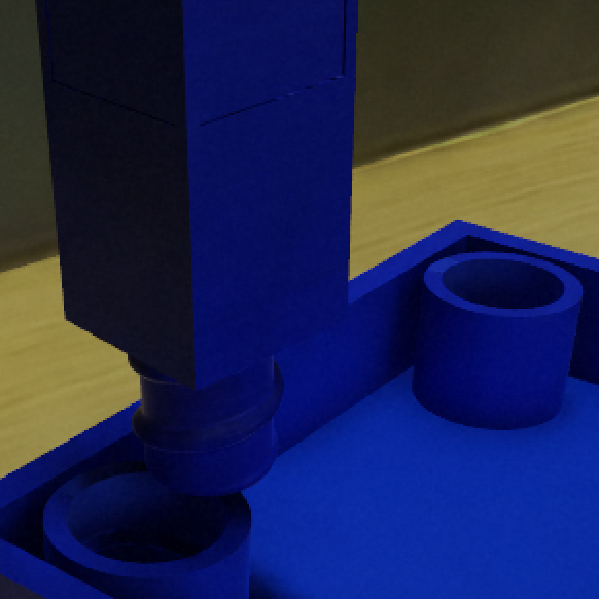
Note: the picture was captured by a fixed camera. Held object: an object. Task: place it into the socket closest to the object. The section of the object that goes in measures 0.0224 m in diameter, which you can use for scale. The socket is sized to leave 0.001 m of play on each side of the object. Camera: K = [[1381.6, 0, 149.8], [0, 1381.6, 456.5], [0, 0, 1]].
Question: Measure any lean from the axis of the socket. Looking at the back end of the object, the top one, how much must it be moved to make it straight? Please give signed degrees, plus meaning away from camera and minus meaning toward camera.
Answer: +2°
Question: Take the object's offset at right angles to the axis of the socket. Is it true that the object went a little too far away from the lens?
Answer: Yes
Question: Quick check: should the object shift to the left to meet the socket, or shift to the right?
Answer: It should shift to the left.
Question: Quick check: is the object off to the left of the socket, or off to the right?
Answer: It's off to the right.
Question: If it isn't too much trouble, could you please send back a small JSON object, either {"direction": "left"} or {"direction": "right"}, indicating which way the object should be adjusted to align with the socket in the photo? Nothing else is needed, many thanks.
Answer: {"direction": "left"}
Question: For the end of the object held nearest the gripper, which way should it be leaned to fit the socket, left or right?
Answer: right
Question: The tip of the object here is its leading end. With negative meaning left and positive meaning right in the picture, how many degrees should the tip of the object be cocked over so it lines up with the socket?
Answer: -3°
